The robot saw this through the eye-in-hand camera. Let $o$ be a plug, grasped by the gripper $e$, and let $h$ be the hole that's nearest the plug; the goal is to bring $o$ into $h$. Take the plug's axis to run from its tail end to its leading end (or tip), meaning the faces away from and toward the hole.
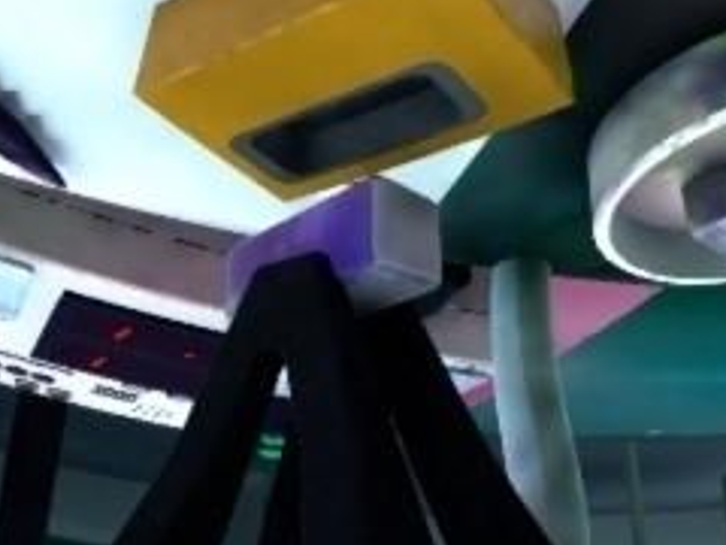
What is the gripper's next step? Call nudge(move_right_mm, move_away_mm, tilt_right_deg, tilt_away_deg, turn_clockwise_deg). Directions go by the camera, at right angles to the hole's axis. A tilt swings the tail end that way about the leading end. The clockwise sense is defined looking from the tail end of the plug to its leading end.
nudge(3.7, 0.5, -3, -1, 11)
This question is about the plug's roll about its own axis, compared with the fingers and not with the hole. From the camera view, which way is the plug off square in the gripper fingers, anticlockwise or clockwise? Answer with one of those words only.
anticlockwise
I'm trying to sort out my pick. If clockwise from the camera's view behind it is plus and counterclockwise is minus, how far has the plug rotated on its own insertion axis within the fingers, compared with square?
-6.8°
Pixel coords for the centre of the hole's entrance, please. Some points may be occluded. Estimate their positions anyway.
(353, 129)
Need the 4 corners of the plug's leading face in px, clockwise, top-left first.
(226, 242), (376, 165), (439, 195), (288, 265)
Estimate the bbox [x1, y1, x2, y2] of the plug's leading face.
[226, 165, 439, 265]
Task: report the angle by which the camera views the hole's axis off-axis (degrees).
55.6°
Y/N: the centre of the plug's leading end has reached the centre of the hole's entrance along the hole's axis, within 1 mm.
no
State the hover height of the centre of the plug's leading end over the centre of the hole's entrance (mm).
19.2 mm
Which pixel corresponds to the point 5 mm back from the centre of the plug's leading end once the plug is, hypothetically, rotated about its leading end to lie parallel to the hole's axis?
(325, 248)
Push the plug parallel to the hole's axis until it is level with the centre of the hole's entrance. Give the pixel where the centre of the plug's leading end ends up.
(332, 126)
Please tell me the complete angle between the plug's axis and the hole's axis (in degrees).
3.1°
